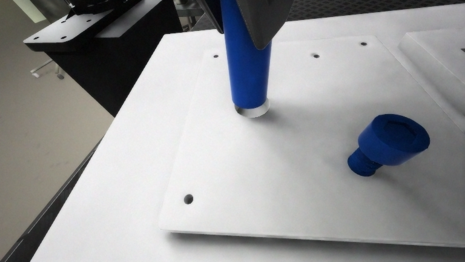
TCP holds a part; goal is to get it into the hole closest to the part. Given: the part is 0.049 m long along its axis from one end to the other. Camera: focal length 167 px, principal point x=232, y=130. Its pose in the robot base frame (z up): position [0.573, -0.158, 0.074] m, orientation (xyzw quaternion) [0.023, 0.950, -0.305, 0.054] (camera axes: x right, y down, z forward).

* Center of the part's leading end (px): x=249, y=97
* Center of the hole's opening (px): x=251, y=103
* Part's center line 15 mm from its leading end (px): x=248, y=67
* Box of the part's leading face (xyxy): [231, 86, 266, 109]
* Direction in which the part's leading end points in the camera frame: [0.09, 0.61, 0.78]
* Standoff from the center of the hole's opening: 5.8 mm
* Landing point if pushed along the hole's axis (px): x=249, y=106
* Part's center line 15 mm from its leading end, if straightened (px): x=247, y=68

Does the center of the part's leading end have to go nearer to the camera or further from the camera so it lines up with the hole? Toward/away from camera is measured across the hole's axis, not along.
Further

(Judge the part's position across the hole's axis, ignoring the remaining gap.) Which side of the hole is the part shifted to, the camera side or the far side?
The camera side, 1.5 mm.

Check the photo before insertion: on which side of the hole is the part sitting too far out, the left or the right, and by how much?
The left, 1.3 mm

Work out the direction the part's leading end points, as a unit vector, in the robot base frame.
[0.03, 0.04, -1.00]

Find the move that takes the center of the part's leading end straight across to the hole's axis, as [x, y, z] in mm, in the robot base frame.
[-1.3, -1.5, 0.0]

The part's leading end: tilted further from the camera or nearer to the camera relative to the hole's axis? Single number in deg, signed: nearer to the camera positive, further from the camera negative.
3

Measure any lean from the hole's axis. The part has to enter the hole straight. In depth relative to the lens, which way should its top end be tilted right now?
Toward the lens

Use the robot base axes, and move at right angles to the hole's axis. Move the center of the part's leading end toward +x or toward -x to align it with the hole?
-x

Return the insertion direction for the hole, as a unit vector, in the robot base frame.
[0.00, 0.00, -1.00]

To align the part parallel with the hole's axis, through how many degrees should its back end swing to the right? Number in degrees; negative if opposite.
-2
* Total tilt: 3 deg
